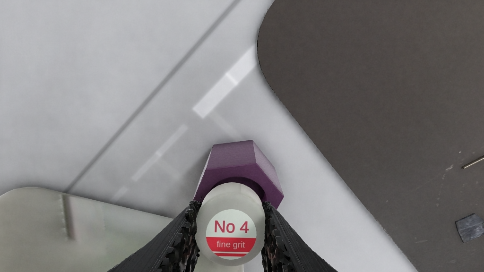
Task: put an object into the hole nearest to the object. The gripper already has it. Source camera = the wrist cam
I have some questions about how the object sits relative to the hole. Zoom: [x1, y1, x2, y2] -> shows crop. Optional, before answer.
[150, 112, 310, 272]
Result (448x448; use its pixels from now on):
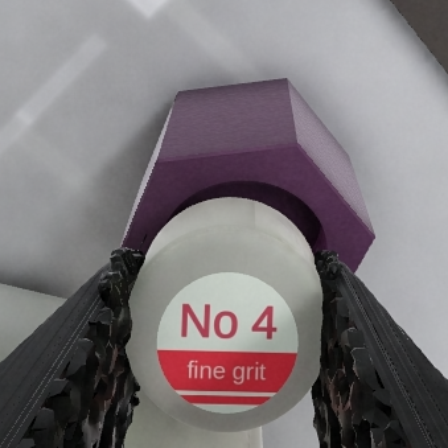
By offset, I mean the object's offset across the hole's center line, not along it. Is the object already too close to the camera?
Yes
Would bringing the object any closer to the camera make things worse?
Yes
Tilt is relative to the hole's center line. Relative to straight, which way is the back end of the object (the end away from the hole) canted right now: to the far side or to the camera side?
Camera side
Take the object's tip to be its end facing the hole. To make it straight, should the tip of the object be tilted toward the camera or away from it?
The tip should be tilted 19° toward the camera.
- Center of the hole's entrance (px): (243, 254)
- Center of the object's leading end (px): (229, 285)
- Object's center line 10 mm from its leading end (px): (228, 309)
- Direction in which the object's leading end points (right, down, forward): [-0.02, -0.01, 1.00]
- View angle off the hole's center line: 37°
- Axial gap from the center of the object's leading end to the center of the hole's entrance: 12.1 mm
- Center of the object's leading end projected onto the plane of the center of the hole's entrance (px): (232, 241)
